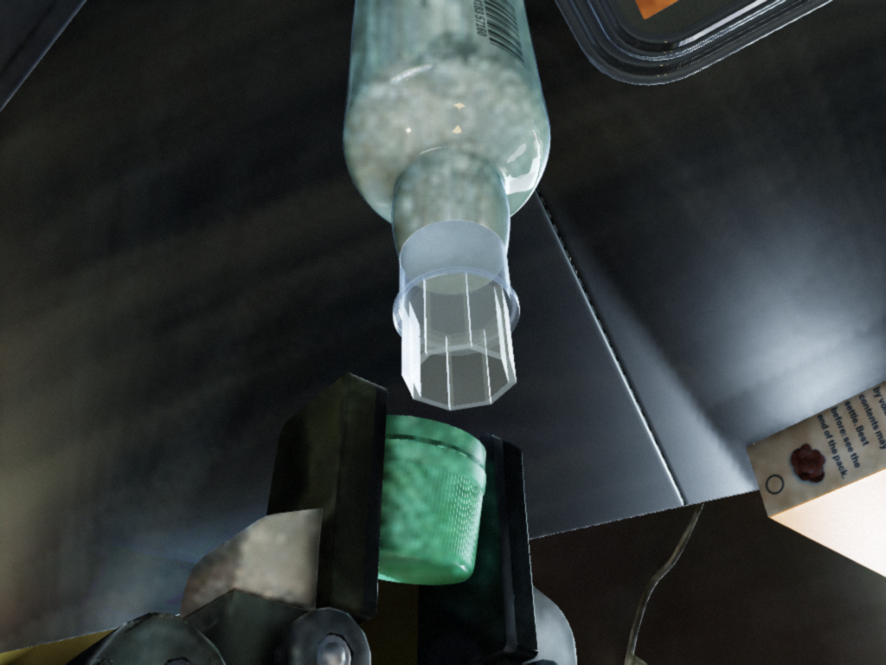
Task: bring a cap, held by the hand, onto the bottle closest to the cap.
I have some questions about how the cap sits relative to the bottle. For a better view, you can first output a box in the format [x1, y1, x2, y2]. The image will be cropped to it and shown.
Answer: [230, 190, 640, 600]
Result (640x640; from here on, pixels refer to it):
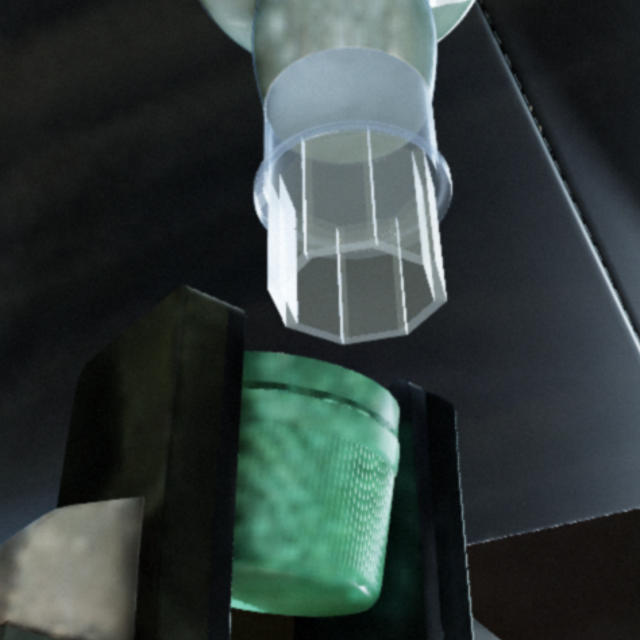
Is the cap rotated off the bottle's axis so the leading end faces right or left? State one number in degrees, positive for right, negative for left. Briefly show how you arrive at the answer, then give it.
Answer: Leading end at (287, 396)
20 mm back along its center line: (257, 580)
If it were straight, that would be at (288, 571)
The difference has a component of 32.7 px left
At about 9.92 px/mm, that's 32.7 / 9.92 = 3.3 mm
Its rear end leans asin(3.3 / 20) = 9° that way, so its leading end points right
Final answer: 9
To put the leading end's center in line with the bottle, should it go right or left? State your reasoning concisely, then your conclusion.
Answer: Leading end at (287, 396), bottle at (358, 295)
Gap along the axis ≈ 11.6 mm
Pushed straight on, it lands at (286, 310)
Its miss has a component of 72.5 px left
Scale that way ≈ 8.64 px/mm
Offset = 72.5 / 8.64 = 8.4 mm
Final answer: Right
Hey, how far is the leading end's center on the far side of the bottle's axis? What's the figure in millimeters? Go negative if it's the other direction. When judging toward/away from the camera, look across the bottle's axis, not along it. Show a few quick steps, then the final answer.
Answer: Leading end at (287, 396), bottle at (358, 295)
Gap along the axis ≈ 11.6 mm
Pushed straight on, it lands at (286, 310)
Its miss has a component of 12.7 px farther from the camera
Scale that way ≈ 4.99 px/mm
Offset = 12.7 / 4.99 = 2.5 mm
Final answer: 2.5
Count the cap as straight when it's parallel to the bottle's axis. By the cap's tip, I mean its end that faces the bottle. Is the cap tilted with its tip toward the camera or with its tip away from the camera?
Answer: It's tilted 10° with its tip toward the camera.
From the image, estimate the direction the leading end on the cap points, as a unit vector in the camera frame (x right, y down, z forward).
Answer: [0.13, -0.86, 0.48]
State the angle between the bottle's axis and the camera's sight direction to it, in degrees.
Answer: 55°
